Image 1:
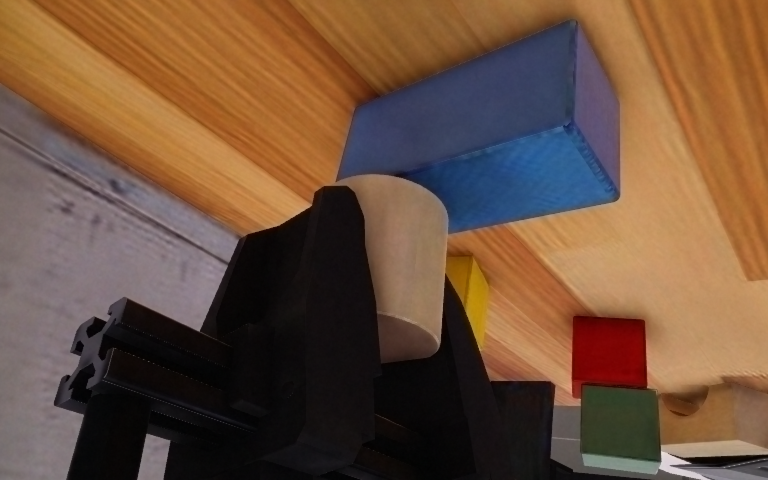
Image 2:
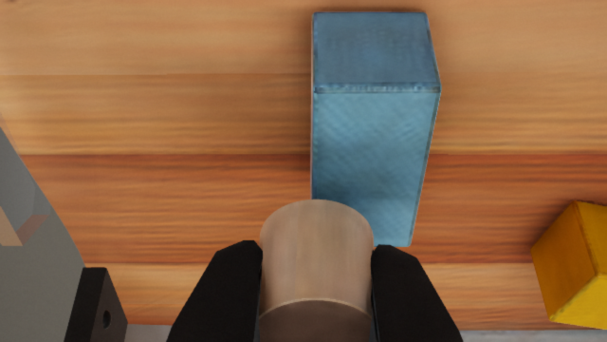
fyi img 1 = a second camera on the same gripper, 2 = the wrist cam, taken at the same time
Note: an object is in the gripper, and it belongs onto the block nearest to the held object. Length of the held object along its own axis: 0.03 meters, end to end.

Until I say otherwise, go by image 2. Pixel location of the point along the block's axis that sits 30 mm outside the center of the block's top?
[377, 281]

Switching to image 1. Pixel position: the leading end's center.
[382, 214]

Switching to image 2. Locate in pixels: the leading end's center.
[316, 237]

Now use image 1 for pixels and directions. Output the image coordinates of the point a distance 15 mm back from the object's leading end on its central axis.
[374, 273]

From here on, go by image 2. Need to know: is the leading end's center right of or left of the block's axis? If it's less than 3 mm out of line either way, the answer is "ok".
Left

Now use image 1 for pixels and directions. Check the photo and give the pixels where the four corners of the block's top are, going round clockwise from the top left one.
[329, 194], [570, 123], [622, 203], [397, 247]

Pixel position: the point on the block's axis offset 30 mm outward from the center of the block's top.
[449, 321]

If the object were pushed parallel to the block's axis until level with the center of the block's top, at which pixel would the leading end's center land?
[389, 180]

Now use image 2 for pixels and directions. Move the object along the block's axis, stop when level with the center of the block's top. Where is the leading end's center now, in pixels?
[316, 210]

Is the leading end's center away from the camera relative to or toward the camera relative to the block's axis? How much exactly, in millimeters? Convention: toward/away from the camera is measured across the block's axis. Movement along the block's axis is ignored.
Away, 11.4 mm

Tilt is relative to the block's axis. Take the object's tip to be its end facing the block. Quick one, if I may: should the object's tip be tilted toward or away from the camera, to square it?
Toward

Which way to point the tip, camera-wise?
Toward the camera.

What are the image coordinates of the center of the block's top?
[368, 179]

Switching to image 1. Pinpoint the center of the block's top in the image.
[465, 198]

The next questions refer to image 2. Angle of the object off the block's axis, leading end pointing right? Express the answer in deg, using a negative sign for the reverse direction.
0.9

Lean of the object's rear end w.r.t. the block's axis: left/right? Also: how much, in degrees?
Left, 0.9°

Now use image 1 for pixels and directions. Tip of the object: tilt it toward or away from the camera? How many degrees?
Toward, 4.5°

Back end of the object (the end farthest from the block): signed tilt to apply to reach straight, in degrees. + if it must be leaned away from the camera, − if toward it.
4.5°
